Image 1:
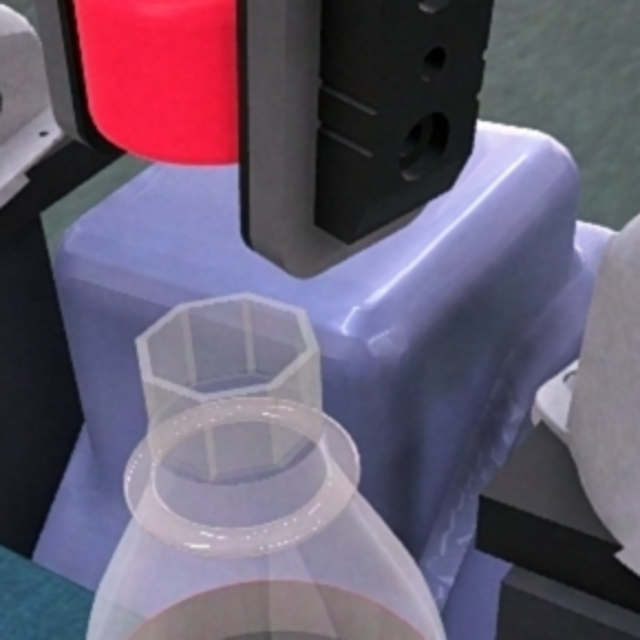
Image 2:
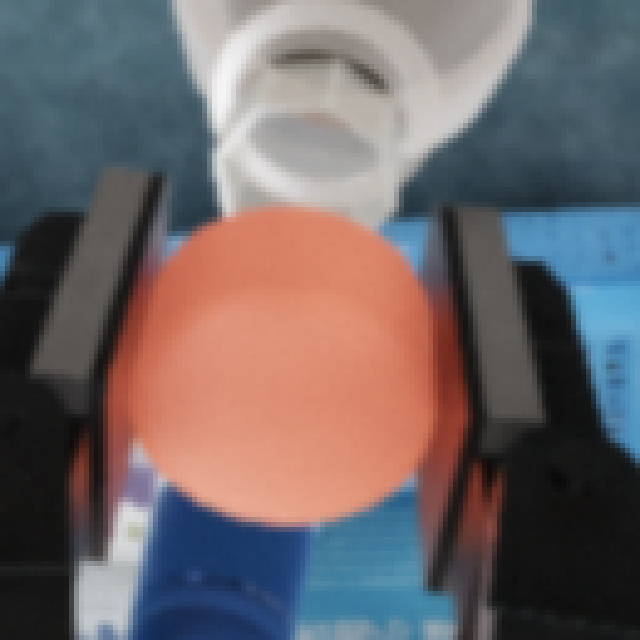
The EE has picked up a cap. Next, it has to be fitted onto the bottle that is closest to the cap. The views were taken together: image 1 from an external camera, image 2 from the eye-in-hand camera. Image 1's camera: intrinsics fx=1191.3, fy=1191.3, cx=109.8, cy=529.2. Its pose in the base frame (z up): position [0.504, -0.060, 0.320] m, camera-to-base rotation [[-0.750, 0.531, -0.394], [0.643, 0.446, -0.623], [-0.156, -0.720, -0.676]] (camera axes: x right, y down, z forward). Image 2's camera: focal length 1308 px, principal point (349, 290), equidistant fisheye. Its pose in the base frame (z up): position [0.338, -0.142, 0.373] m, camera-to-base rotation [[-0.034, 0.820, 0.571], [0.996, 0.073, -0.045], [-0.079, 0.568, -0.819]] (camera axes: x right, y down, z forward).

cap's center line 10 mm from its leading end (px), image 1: (219, 12)
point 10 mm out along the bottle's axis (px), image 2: (295, 225)
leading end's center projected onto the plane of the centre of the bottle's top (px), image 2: (319, 170)
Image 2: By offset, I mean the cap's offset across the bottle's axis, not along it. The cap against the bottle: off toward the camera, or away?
toward the camera
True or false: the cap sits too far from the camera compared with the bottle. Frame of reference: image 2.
False
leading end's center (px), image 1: (223, 103)
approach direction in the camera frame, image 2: [0.08, -0.57, 0.82]
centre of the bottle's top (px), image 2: (304, 183)
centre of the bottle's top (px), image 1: (224, 343)
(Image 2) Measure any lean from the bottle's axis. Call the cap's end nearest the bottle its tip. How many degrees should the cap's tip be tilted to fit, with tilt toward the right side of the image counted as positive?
4°
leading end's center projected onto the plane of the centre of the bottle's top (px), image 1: (246, 341)
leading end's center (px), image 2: (290, 319)
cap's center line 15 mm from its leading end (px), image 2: (281, 412)
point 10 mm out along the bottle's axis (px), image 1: (217, 276)
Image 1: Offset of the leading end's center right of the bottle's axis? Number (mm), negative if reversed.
3
